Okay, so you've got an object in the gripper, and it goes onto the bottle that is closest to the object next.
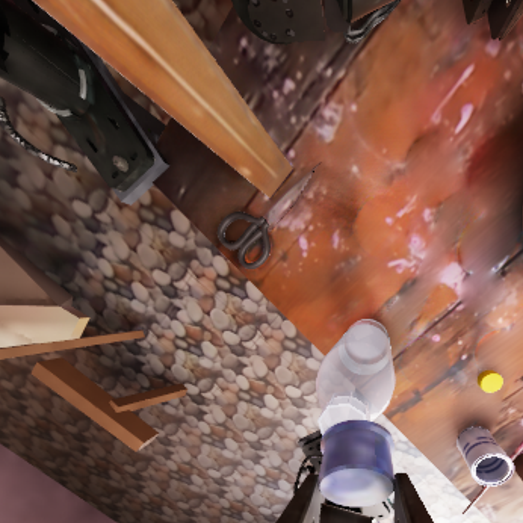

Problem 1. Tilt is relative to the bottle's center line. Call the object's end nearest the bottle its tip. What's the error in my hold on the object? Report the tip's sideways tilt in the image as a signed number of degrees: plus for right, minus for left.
-7°
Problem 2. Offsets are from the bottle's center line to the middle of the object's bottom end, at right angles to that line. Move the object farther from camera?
Yes
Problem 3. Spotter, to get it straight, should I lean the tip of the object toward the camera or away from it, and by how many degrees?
Away from the camera, 15°
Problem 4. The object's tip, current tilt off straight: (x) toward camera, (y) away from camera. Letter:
x
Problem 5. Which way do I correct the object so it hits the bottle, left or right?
left
